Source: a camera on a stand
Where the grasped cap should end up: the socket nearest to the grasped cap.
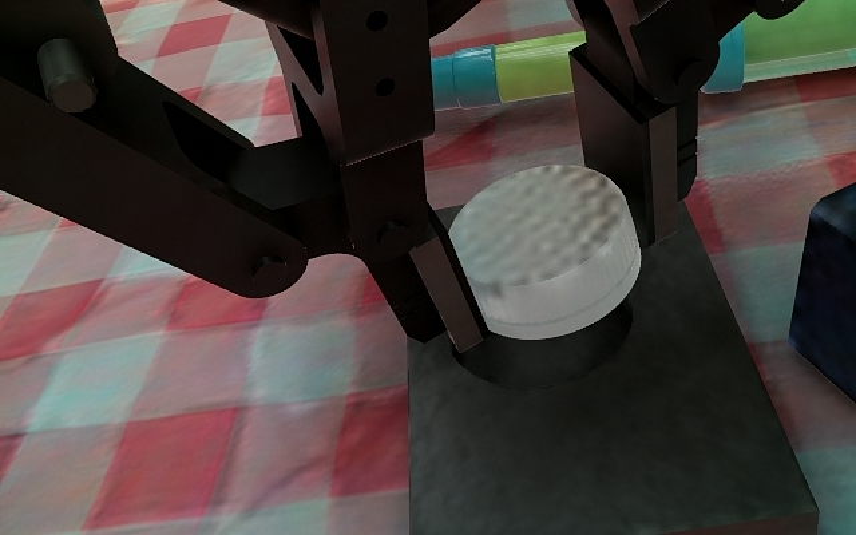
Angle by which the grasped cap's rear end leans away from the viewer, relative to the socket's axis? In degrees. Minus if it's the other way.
-1

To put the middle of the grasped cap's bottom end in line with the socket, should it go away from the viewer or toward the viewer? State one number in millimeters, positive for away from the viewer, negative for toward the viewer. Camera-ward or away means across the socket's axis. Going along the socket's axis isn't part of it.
4

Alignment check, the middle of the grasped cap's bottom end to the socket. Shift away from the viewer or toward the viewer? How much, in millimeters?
4 mm away

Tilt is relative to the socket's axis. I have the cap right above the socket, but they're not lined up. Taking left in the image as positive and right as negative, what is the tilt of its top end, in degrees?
7°

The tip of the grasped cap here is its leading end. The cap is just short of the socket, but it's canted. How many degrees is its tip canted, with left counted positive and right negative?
-7°
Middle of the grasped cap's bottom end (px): x=549, y=271
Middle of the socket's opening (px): x=536, y=314
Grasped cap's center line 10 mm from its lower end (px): x=536, y=234
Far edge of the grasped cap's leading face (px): x=538, y=215
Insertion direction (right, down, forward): [0.22, 0.74, 0.64]
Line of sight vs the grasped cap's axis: 48°
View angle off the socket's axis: 46°
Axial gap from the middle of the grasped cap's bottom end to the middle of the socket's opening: 15 mm
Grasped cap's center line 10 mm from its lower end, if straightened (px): x=543, y=232
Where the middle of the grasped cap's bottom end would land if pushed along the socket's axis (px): x=559, y=323
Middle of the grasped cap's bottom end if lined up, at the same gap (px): x=526, y=263
